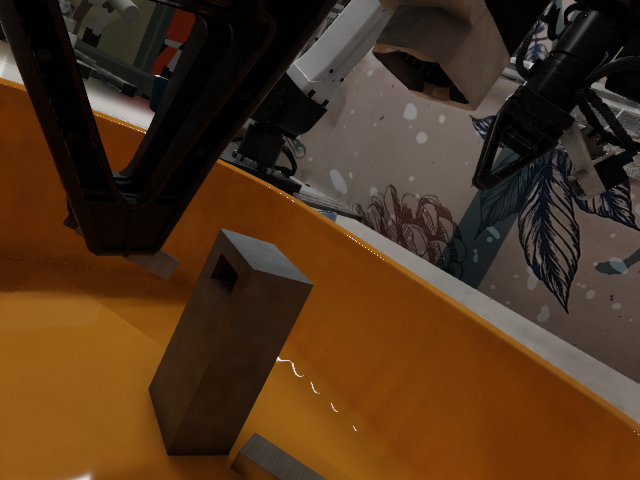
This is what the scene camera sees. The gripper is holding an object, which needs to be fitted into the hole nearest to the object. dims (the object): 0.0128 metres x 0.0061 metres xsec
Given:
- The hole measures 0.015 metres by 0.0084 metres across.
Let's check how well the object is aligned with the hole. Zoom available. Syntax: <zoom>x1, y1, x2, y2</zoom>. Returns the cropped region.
<zoom>130, 210, 260, 340</zoom>
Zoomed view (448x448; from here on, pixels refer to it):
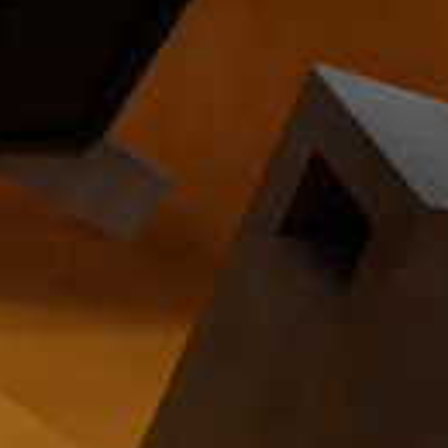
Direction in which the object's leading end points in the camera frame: [0.61, 0.47, 0.64]
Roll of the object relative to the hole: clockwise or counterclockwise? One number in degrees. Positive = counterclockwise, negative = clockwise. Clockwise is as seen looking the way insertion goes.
15
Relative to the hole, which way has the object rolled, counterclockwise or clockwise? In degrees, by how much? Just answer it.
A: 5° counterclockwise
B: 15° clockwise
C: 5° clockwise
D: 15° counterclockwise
D
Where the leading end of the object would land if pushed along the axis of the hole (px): [275, 227]
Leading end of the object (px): [119, 189]
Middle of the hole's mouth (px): [323, 230]
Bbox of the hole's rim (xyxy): [276, 146, 375, 321]
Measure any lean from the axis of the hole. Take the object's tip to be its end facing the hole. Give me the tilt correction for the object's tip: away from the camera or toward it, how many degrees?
Toward the camera, 8°
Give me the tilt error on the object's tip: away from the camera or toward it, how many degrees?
Away from the camera, 8°
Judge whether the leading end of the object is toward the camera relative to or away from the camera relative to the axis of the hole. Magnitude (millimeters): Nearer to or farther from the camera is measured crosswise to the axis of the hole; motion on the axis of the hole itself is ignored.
Away, 9.0 mm
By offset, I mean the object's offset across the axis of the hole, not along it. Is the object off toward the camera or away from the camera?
away from the camera
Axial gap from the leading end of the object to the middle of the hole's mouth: 13.9 mm
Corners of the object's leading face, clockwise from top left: [109, 140], [172, 174], [130, 243], [69, 203]
